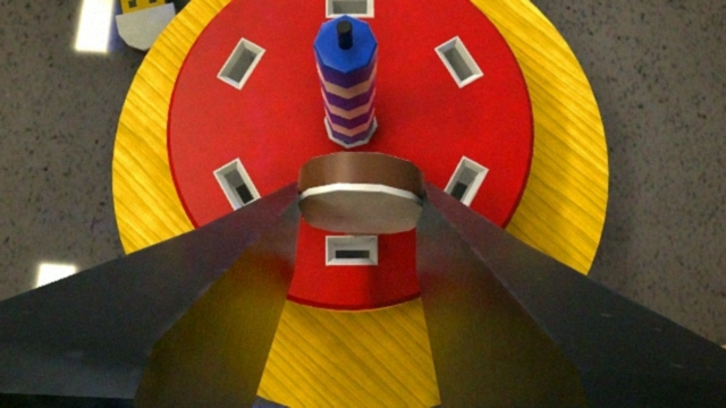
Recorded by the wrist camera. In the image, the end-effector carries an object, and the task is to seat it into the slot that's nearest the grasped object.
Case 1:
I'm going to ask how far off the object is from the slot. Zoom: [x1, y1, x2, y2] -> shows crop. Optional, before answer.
[280, 160, 400, 280]
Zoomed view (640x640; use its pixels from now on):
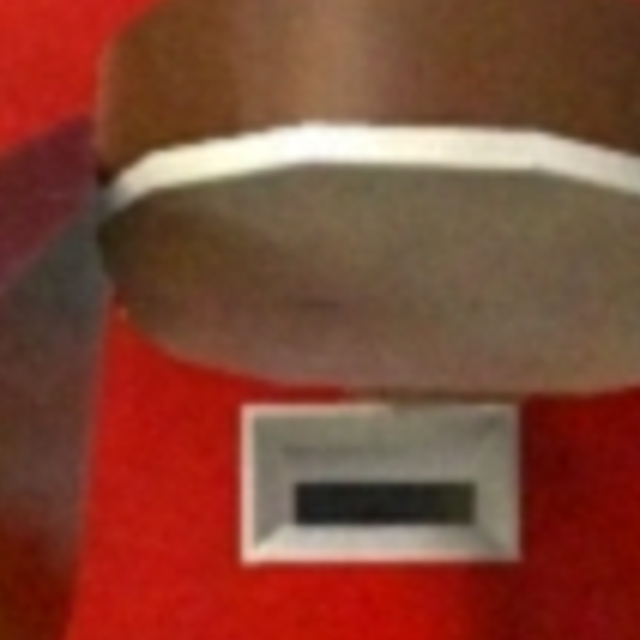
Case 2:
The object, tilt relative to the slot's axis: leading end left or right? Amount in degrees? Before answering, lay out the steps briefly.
Leading end at [440, 389]
30 mm back along its center line: [432, 216]
If it were straight, that would be at [445, 284]
The difference has a component of 12.8 px left
At about 24.26 px/mm, that's 12.8 / 24.26 = 0.5 mm
Its upper end leans asin(0.5 / 30) = 1° that way, so its leading end points right
Answer: 1° right
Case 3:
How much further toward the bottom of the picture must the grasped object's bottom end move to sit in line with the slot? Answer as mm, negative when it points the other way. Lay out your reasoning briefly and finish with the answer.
Leading end at [440, 389], slot at [380, 481]
Gap along the axis ≈ 1.6 mm
Pushed straight in, it lands at [440, 394]
Its miss has a component of 87.6 px toward the top of the picture
Scale that way ≈ 19.59 px/mm
Offset = 87.6 / 19.59 = 4.5 mm
Answer: 4.5
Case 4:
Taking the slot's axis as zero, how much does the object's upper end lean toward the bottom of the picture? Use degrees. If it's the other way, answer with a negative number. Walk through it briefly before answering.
Leading end at [440, 389]
30 mm back along its center line: [432, 216]
If it were straight, that would be at [445, 284]
The difference has a component of 69.4 px toward the top of the picture
At about 23.83 px/mm, that's 69.4 / 23.83 = 2.9 mm
Its upper end leans asin(2.9 / 30) = 6° that way, so its leading end points toward the bottom of the picture
Answer: -6
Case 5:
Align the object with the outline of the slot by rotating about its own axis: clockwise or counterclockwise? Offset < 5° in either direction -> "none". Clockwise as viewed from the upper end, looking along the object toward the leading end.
none
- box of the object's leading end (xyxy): [360, 368, 520, 411]
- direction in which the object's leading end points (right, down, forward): [0.01, 0.29, 0.96]
